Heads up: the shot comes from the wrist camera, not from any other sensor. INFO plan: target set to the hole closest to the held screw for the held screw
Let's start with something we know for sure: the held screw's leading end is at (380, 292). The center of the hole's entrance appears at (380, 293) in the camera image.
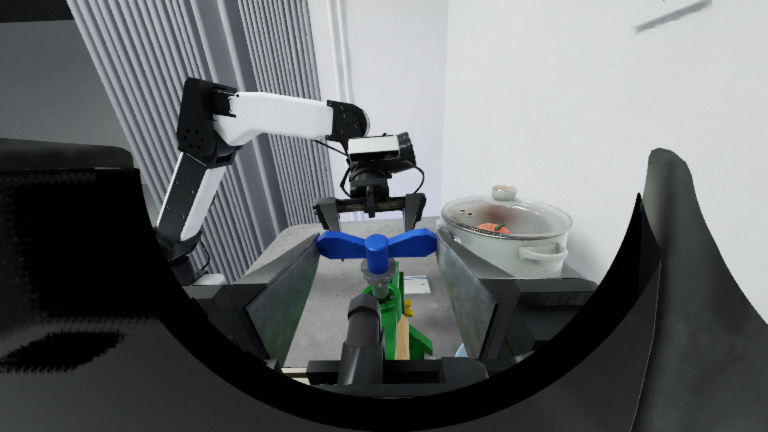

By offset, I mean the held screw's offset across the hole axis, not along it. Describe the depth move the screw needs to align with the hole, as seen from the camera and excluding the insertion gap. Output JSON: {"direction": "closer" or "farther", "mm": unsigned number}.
{"direction": "farther", "mm": 2.0}
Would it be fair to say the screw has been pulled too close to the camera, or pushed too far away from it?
pulled
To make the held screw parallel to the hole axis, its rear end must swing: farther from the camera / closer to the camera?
Farther
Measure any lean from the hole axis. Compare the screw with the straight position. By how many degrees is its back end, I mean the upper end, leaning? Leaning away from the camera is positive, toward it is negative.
-15°
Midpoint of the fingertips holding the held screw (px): (377, 237)
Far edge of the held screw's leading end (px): (380, 286)
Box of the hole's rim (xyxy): [367, 285, 394, 303]
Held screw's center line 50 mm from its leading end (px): (376, 243)
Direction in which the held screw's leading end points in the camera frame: [0.04, 0.80, 0.60]
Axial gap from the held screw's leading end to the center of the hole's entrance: 2.7 mm
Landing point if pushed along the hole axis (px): (380, 295)
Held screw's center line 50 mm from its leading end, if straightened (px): (376, 232)
